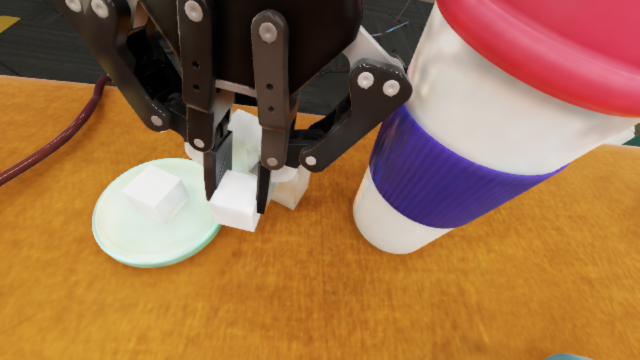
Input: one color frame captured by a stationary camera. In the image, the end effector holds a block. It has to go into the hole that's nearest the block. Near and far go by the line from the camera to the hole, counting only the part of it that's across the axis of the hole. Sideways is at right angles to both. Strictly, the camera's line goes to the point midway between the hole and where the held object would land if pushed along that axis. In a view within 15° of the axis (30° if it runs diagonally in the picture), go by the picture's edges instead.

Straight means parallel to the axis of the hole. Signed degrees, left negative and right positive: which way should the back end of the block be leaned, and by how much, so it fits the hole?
-13°
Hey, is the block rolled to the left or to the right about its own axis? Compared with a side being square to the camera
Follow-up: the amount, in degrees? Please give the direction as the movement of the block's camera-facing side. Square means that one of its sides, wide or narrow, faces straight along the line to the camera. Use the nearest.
17° left
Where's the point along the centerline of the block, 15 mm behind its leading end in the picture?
(238, 205)
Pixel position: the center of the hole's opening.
(263, 168)
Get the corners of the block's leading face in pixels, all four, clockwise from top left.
(226, 169), (265, 178), (266, 200), (230, 191)
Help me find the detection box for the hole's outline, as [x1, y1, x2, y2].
[246, 148, 279, 186]
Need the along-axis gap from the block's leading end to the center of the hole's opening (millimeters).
22
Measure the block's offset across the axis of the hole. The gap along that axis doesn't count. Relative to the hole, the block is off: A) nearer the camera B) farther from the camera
A
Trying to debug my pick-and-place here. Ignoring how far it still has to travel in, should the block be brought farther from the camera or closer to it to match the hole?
Farther
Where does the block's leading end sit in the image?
(247, 185)
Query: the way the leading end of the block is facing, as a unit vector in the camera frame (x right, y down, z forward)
[0.18, -0.77, 0.61]
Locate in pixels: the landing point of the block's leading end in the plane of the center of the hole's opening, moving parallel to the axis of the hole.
(265, 163)
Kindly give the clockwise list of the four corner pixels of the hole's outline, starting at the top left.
(246, 148), (279, 163), (278, 186), (248, 172)
